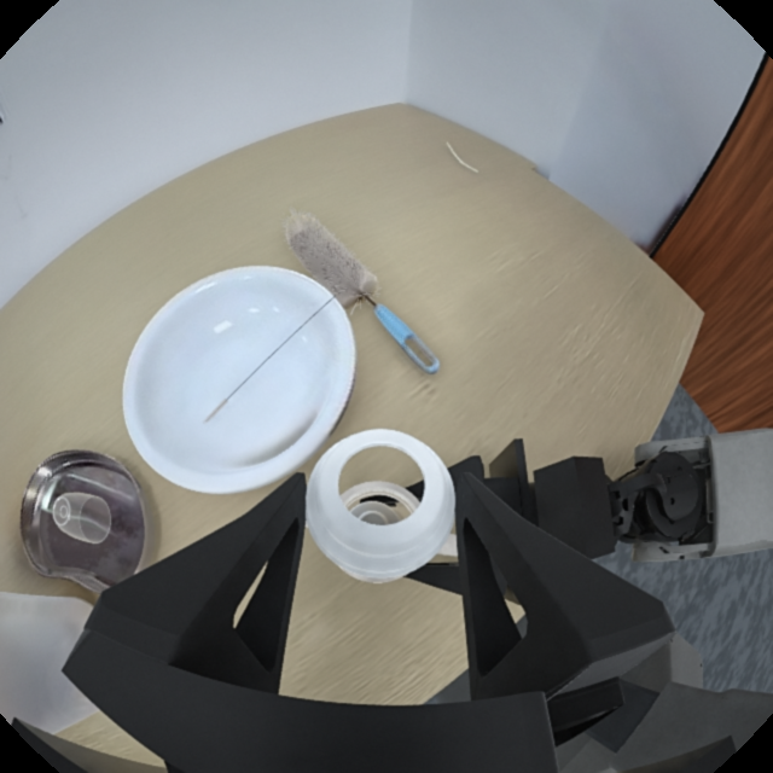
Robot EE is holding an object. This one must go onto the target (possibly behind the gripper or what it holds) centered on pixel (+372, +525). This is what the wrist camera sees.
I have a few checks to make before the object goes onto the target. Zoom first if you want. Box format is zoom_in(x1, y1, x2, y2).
zoom_in(310, 440, 510, 640)
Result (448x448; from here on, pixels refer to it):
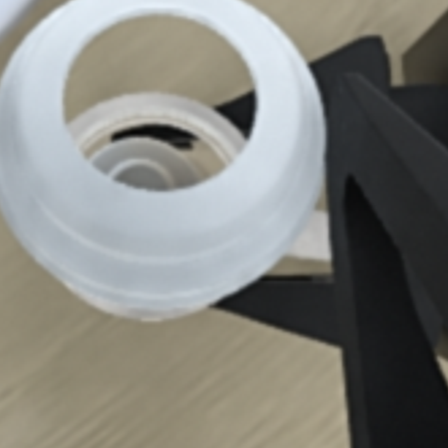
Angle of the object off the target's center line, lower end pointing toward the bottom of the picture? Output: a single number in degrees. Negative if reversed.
8.5
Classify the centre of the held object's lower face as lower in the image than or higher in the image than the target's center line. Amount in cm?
0.69 cm higher
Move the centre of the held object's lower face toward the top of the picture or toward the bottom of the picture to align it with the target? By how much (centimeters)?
0.69 cm down
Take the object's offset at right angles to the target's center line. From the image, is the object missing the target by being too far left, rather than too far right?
No
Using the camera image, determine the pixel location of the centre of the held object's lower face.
[156, 144]
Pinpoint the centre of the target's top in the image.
[139, 192]
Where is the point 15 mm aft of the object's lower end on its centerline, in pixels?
[159, 116]
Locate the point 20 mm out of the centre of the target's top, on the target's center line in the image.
[140, 184]
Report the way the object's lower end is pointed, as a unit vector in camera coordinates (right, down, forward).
[-0.04, 0.57, 0.82]
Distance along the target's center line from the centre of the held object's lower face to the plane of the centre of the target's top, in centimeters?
Unclear when looking along the axis: roughly 0.40 to 1.80 cm. A side view would help.
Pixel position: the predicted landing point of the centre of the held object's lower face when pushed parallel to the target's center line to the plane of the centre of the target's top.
[155, 152]
